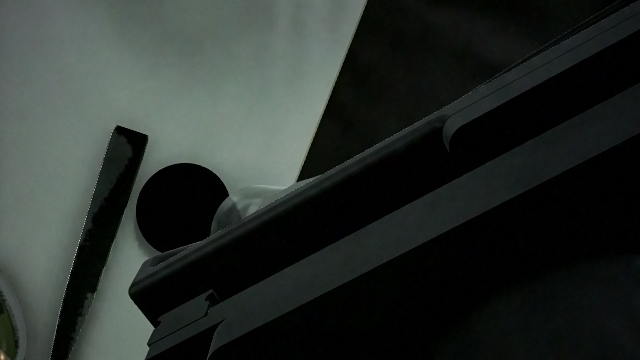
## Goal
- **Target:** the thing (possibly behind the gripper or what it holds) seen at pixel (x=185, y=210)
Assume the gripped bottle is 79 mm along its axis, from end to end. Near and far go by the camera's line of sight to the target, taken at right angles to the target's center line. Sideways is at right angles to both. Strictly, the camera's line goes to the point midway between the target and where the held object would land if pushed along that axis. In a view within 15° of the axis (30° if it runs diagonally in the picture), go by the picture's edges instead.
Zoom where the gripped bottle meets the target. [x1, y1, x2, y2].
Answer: [60, 60, 340, 340]
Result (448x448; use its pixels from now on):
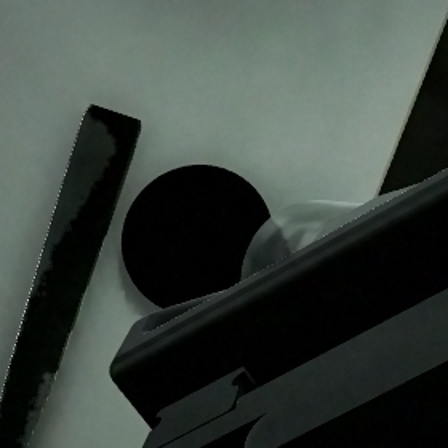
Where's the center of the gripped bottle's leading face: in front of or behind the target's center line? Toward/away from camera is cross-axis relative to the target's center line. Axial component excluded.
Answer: Behind
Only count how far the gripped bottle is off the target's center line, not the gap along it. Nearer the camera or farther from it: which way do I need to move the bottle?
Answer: Nearer the camera.
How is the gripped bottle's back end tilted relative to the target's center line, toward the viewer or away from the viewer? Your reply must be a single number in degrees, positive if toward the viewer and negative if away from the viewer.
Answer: -2
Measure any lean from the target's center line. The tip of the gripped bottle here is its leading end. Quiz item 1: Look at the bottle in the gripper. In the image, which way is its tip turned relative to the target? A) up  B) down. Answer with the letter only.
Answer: B
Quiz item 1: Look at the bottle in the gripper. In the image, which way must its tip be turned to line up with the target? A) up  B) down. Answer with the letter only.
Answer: A
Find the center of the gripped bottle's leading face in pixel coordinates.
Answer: x=315, y=278
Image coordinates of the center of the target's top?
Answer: x=200, y=240
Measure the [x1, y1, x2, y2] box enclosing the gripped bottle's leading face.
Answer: [240, 200, 385, 356]
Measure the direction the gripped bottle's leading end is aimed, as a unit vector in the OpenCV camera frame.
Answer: [-0.48, -0.03, 0.88]
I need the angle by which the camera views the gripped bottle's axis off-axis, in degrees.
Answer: 24 degrees
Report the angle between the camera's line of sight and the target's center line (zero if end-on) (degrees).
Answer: 14 degrees
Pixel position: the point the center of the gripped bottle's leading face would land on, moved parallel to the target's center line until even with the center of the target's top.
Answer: x=286, y=263
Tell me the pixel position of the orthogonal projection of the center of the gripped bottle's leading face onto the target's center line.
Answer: x=223, y=254
